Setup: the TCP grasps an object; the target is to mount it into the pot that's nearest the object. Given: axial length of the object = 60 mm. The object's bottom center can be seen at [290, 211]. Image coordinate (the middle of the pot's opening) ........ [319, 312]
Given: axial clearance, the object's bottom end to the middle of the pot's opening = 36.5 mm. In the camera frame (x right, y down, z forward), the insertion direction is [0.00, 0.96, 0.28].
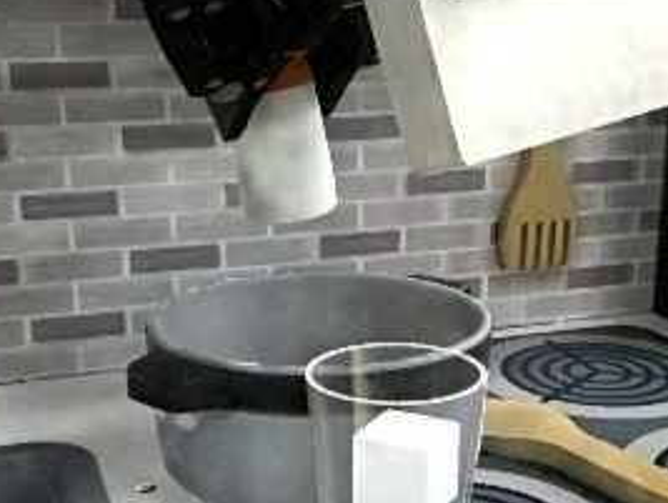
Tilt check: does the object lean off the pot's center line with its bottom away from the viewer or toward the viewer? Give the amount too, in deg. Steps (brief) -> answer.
If it were straight, the object would be seen about 79° from end-on
It's seen about 75° from end-on
Its top leans 79 - 75 = 4° toward the viewer, so its bottom points away from the viewer
So: 4 deg away
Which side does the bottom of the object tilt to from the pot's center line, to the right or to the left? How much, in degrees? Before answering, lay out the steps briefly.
Bottom at [290, 211]
30 mm back along its center line: [278, 129]
If it were straight, that would be at [289, 127]
The difference has a component of 11.1 px to the left
At about 2.85 px/mm, that's 11.1 / 2.85 = 3.9 mm
Its top leans asin(3.9 / 30) = 7° that way, so its bottom points to the right
So: 7 deg right
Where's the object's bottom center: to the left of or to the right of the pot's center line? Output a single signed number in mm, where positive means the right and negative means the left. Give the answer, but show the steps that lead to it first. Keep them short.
Bottom at [290, 211], pot at [319, 312]
Gap along the axis ≈ 36.5 mm
Pushed straight in, it lands at [292, 308]
Its miss has a component of 27.2 px to the left
Scale that way ≈ 2.73 px/mm
Offset = 27.2 / 2.73 = 10.0 mm
So: -10.0
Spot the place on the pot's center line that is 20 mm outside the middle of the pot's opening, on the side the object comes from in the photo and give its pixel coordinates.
[319, 259]
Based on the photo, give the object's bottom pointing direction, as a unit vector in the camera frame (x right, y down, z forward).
[0.12, 0.93, 0.35]
